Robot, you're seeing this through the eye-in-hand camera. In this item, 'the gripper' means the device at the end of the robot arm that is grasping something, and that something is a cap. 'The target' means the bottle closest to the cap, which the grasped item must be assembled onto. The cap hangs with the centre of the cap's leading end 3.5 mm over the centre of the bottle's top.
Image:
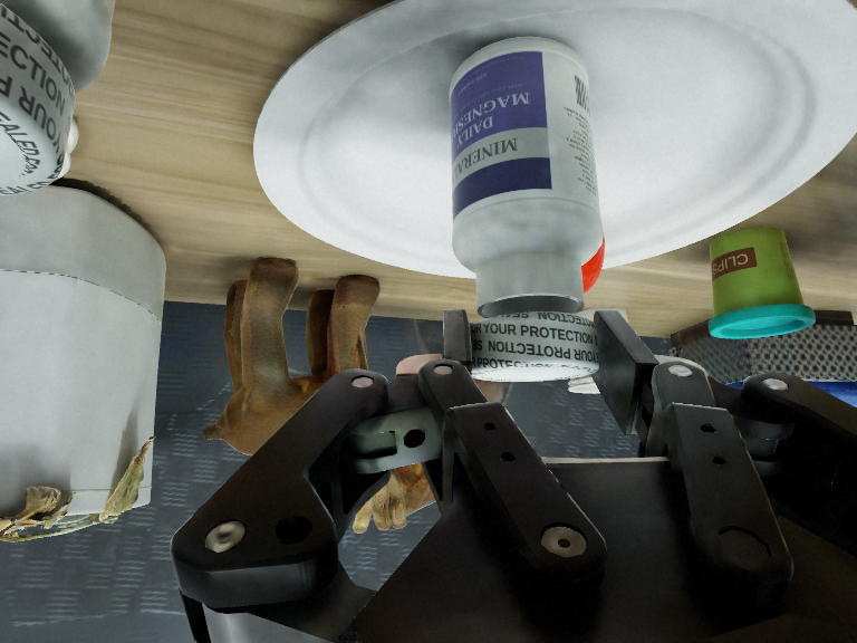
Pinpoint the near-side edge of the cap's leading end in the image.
(528, 310)
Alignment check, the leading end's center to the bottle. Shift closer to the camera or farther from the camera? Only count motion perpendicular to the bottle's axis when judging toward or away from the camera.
Closer
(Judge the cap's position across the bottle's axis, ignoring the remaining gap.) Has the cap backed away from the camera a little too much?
Yes
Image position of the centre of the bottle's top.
(529, 309)
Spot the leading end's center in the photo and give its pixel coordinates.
(529, 325)
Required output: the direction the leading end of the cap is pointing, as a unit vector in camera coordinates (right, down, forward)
[-0.01, -0.97, 0.23]
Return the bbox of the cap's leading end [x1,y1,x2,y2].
[466, 310, 593, 338]
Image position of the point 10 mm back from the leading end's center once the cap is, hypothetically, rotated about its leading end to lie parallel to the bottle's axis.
(530, 357)
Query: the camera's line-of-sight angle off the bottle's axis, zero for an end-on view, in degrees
74
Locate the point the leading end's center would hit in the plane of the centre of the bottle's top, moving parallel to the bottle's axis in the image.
(528, 314)
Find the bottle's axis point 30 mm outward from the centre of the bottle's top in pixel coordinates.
(535, 409)
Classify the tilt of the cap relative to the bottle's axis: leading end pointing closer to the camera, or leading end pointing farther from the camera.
Closer
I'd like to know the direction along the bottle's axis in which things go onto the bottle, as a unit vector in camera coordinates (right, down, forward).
[-0.01, -0.97, 0.25]
